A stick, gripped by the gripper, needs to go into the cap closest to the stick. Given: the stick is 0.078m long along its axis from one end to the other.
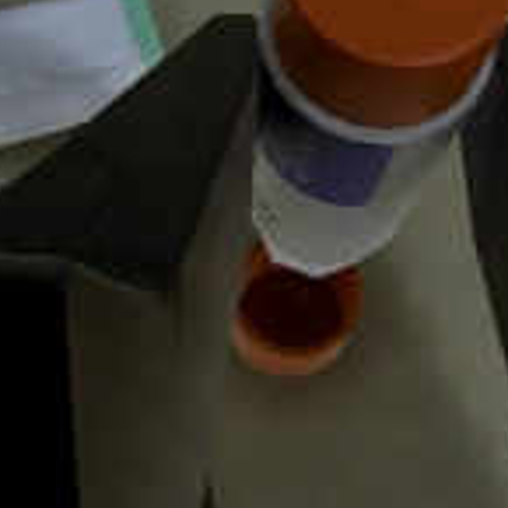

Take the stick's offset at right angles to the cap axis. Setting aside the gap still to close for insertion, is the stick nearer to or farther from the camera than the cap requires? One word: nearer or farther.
farther
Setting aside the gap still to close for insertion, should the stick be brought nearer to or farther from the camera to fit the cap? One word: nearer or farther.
nearer
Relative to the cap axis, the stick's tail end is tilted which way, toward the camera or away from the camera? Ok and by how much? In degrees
toward, 4 deg
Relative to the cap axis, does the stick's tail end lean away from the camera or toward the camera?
toward
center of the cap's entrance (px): x=296, y=292
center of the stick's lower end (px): x=315, y=218
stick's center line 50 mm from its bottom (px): x=359, y=90
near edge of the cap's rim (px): x=280, y=346
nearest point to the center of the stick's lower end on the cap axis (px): x=311, y=241
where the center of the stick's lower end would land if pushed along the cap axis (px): x=300, y=272
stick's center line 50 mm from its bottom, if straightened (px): x=358, y=59
